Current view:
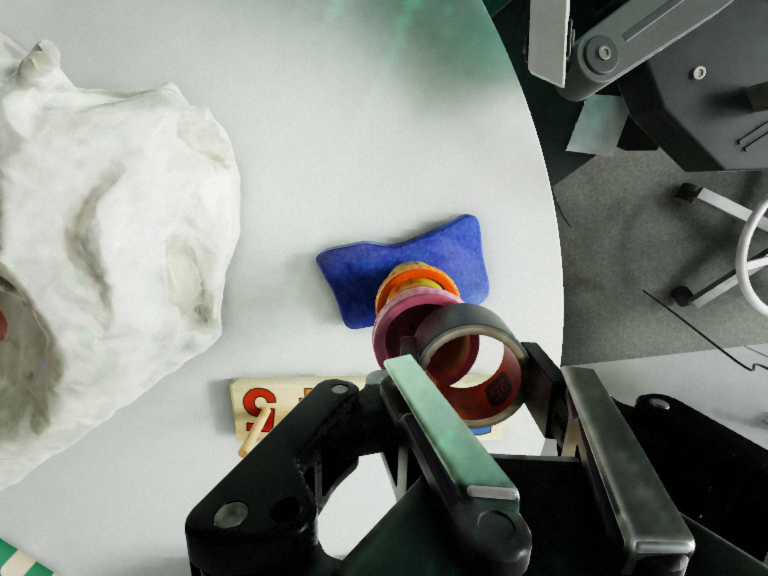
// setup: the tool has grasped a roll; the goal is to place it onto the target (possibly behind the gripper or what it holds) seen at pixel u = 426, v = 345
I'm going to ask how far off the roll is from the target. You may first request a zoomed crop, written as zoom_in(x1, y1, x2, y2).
zoom_in(290, 180, 580, 470)
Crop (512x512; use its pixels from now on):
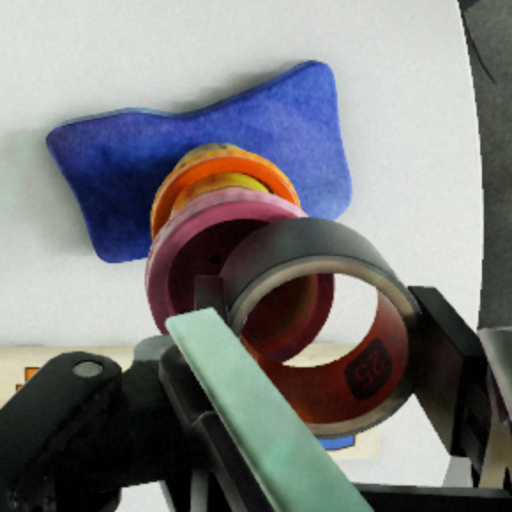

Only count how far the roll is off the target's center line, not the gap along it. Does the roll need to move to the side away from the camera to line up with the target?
No

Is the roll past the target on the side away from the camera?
Yes

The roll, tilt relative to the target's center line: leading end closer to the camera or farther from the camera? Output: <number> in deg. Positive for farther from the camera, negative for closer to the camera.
1

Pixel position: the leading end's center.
[304, 301]

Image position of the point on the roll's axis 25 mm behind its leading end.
[322, 348]

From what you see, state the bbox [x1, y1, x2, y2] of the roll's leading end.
[214, 216, 394, 380]

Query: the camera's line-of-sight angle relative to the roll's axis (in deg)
26°

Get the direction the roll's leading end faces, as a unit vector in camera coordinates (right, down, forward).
[0.03, -0.26, 0.96]

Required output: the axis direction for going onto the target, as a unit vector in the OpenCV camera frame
[0.01, -0.27, 0.96]

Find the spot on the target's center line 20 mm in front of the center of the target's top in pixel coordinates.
[249, 327]

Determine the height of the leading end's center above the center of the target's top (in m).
0.0027 m

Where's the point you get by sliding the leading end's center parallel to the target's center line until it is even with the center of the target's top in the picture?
[302, 297]
